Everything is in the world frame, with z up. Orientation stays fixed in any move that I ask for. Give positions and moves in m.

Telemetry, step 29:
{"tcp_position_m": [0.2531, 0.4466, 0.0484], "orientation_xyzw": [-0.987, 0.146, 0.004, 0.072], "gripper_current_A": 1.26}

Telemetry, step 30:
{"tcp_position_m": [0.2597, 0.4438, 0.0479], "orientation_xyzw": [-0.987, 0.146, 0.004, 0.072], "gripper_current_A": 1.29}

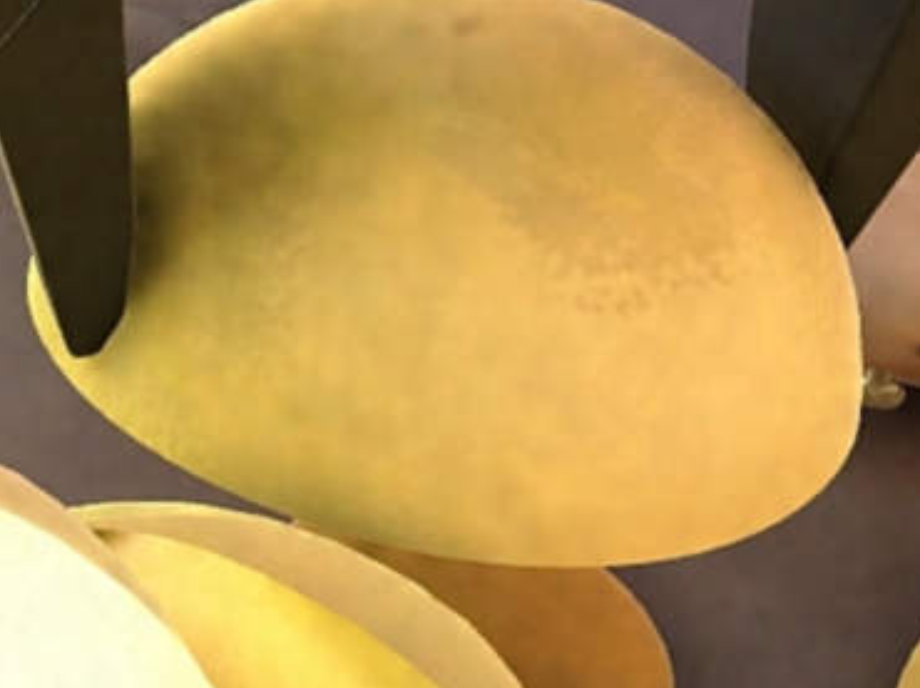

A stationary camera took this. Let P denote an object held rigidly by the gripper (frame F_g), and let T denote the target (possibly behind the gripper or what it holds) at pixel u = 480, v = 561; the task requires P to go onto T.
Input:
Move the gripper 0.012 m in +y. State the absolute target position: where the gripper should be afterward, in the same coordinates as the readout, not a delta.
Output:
[0.2597, 0.4558, 0.0479]
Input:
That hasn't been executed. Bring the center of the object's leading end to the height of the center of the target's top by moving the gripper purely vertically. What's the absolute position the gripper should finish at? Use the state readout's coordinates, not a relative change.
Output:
[0.2597, 0.4438, 0.0173]
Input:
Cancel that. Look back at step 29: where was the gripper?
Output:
[0.2531, 0.4466, 0.0484]
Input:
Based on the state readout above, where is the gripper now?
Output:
[0.2597, 0.4438, 0.0479]
